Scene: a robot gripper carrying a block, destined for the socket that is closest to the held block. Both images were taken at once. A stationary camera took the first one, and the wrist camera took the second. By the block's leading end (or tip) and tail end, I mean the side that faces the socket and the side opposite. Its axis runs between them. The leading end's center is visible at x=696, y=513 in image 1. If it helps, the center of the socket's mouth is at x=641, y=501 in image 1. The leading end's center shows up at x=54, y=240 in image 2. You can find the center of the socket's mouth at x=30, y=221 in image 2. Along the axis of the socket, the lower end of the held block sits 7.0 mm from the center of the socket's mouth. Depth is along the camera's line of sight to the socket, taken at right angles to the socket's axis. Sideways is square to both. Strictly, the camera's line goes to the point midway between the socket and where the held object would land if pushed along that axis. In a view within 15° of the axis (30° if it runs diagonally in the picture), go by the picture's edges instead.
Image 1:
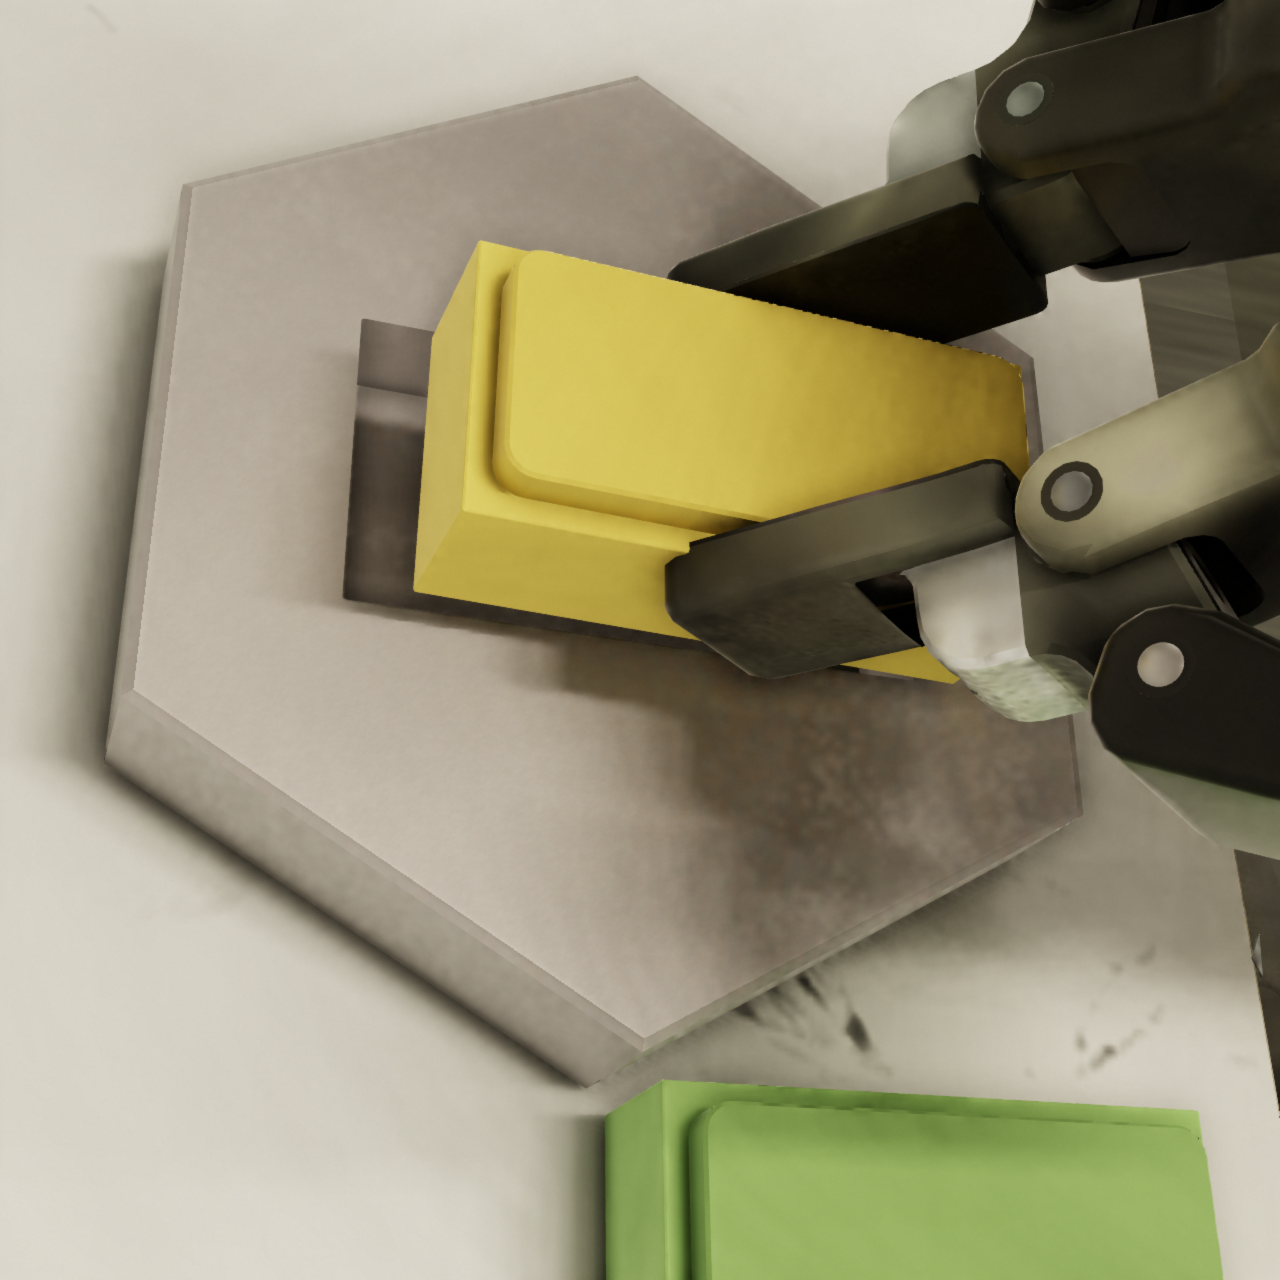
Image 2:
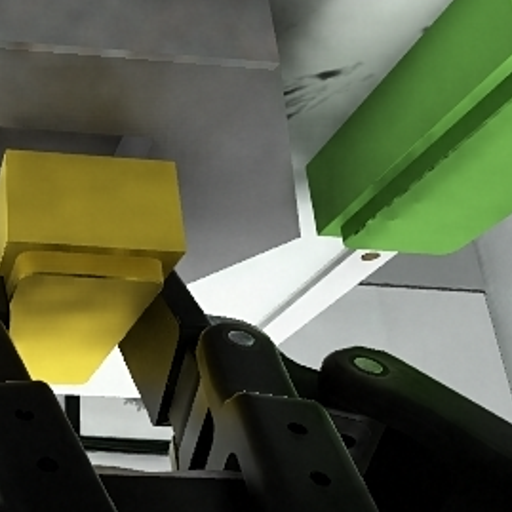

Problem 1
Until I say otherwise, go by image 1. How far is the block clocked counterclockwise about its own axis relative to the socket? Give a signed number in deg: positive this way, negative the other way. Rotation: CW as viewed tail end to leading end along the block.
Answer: -1.1

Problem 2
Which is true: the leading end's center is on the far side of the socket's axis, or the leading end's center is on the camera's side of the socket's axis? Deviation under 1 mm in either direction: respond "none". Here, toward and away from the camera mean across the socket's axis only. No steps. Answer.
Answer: camera's side

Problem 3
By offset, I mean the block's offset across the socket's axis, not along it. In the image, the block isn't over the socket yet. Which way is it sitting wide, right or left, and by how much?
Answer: Right, 5.9 mm

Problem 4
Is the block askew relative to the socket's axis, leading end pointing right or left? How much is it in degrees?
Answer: 1.2 degrees left

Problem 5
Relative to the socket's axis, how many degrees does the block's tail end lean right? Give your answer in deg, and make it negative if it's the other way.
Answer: 1.2
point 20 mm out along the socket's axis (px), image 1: x=702, y=416
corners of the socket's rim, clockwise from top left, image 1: x=361, y=317, x=895, y=418, x=914, y=680, x=342, y=599
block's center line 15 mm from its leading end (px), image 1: x=748, y=450
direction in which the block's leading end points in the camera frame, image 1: [-0.35, 0.39, 0.86]
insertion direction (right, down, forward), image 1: [-0.33, 0.40, 0.85]
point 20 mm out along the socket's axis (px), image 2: x=31, y=299
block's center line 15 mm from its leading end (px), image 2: x=56, y=301
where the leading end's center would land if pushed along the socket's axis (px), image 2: x=53, y=213
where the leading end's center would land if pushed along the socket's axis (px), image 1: x=675, y=540

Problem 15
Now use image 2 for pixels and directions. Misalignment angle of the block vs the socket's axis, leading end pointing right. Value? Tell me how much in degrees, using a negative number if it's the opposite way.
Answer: -0.9
